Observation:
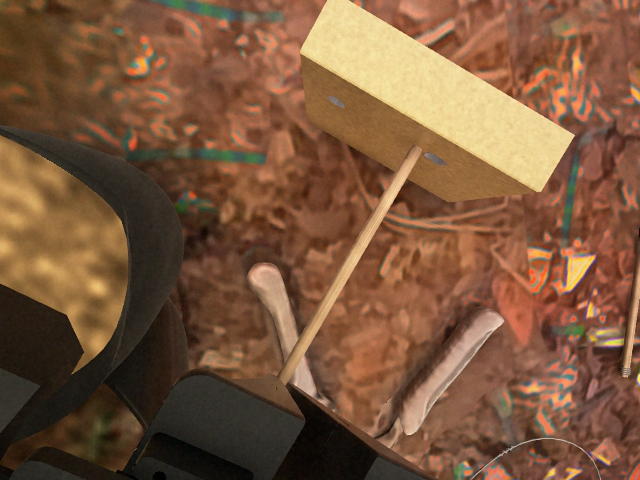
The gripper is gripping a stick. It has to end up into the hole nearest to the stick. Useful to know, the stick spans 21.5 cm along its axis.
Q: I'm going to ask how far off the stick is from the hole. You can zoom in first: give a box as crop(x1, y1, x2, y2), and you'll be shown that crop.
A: crop(370, 100, 470, 200)
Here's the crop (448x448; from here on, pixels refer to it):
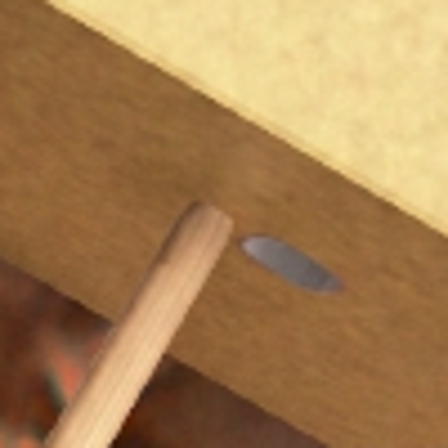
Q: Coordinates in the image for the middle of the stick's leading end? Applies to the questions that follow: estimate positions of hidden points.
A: (211, 214)
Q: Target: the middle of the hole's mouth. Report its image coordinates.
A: (290, 264)
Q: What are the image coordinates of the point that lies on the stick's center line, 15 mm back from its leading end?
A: (131, 350)
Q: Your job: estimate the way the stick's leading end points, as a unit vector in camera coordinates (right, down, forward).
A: [0.50, -0.86, 0.01]
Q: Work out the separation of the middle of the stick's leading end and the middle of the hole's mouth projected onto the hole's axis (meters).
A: 0.001 m
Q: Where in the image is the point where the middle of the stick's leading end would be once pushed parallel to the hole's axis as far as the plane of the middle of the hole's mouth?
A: (216, 205)
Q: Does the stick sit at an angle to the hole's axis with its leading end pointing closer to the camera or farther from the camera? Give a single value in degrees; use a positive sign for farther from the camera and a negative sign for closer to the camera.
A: 4
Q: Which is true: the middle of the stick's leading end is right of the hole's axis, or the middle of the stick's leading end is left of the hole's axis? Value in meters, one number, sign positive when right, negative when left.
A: -0.009
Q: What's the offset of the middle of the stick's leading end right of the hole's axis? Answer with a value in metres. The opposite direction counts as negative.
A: -0.009
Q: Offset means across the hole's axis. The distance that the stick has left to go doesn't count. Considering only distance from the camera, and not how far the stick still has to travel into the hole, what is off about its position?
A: It is too close to the camera
